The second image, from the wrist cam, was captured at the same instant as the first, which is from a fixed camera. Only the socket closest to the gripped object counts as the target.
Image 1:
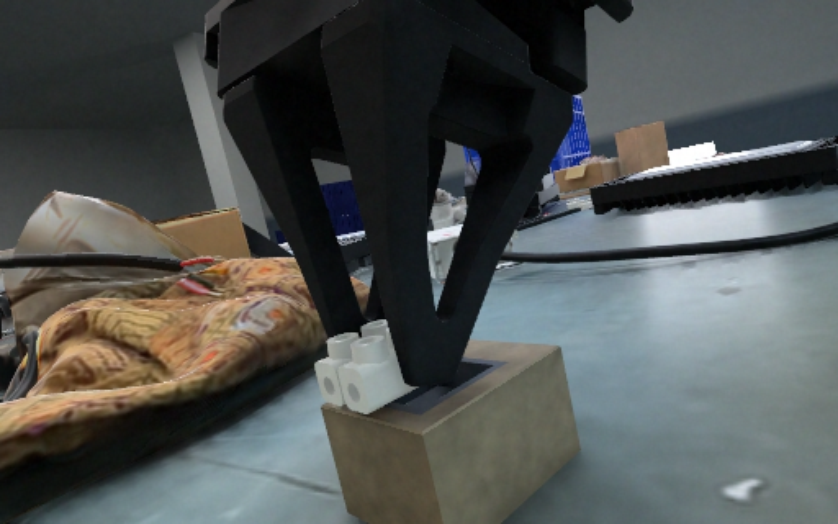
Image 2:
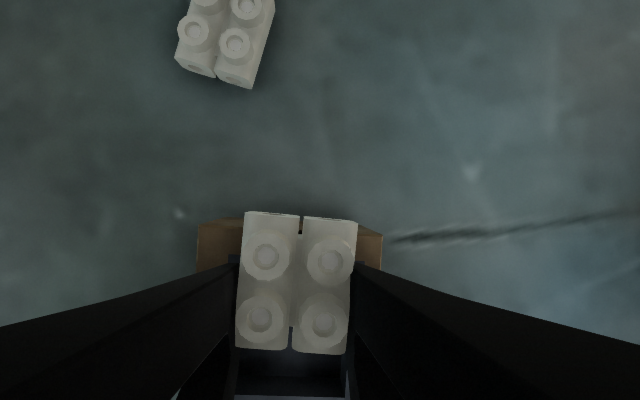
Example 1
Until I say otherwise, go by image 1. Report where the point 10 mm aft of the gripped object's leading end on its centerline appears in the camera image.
[375, 349]

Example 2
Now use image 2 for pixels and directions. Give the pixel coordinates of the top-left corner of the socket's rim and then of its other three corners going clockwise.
[239, 267], [352, 273], [344, 397], [231, 394]

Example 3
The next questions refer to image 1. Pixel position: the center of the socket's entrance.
[427, 380]

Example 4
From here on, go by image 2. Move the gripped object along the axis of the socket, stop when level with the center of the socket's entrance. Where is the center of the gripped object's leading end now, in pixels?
[296, 269]

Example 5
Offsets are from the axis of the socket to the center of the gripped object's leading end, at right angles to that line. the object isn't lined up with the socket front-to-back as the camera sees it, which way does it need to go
back, away from the camera

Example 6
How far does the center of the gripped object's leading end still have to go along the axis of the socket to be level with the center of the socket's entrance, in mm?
4 mm

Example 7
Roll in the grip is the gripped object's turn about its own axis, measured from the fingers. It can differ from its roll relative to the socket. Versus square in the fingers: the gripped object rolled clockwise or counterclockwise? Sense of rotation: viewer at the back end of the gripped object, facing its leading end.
clockwise

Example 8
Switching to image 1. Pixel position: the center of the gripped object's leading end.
[384, 388]

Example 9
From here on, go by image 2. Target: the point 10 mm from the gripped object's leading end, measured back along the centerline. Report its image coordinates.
[295, 284]

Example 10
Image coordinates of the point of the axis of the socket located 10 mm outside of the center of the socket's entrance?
[292, 353]

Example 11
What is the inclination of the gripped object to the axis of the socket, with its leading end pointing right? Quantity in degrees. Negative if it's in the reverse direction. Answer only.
1

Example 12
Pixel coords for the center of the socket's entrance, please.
[292, 333]

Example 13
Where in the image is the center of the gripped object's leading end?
[296, 272]

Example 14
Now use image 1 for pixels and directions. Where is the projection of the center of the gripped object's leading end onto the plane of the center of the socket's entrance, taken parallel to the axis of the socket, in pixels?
[388, 401]

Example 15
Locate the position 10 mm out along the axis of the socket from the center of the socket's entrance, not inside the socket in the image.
[419, 344]

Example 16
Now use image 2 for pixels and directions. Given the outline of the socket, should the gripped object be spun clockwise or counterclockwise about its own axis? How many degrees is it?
counterclockwise, 2°

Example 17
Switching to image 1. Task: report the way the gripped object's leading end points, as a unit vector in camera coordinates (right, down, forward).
[0.21, 0.97, 0.13]

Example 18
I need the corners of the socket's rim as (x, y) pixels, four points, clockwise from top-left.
[360, 395], [431, 358], [494, 365], [421, 408]
